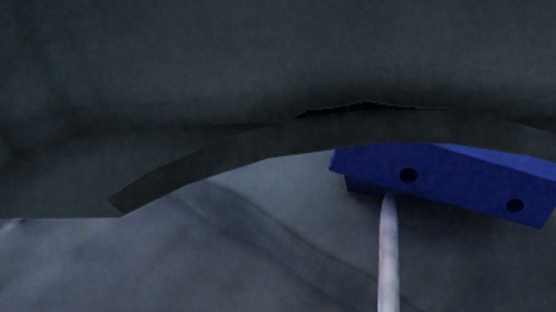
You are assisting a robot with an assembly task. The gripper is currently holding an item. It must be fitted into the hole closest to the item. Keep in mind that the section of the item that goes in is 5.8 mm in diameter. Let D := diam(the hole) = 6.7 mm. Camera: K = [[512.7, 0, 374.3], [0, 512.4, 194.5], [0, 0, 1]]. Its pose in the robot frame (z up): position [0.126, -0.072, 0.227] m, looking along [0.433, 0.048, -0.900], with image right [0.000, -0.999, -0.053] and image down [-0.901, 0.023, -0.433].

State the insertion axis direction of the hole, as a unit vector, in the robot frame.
[0.88, 0.00, -0.48]
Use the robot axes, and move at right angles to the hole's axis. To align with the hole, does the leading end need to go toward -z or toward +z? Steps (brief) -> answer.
Move to the right ≈ 7.3 mm, along [0.00, -1.00, 0.00]
Move further from the camera ≈ -2.3 mm, along [-0.48, 0.00, -0.88]
z: 7.3 × 0.0 + -2.3 × -0.88 = 2.0 mm
Answer: +z
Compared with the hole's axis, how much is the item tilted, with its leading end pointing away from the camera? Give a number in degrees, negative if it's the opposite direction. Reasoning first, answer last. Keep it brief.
If it were straight, the item would be seen about 36° from end-on
It's seen about 32° from end-on
Its rear end leans 36 - 32 = 4° nearer to the camera, so its leading end points further from the camera
Answer: 4
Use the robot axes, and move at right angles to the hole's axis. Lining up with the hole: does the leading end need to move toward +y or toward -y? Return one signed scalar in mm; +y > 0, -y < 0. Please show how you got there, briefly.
Move to the right ≈ 7.3 mm, along [0.00, -1.00, 0.00]
Move further from the camera ≈ -2.3 mm, along [-0.48, 0.00, -0.88]
y: 7.3 × -1.0 + -2.3 × 0.0 = -7.3 mm
Answer: -7.3
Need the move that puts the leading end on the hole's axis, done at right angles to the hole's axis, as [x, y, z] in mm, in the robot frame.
[1.1, -7.3, 2.0]
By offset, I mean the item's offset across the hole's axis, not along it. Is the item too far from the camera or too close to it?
Too far from the camera, by 2.3 mm.
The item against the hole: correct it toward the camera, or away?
toward the camera
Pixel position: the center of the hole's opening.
[408, 175]
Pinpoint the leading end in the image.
[388, 193]
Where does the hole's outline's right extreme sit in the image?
[418, 175]
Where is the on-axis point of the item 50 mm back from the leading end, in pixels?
[389, 291]
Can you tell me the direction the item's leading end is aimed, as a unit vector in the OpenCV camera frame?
[0.02, -0.54, 0.84]
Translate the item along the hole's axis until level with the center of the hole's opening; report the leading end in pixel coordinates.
[388, 181]
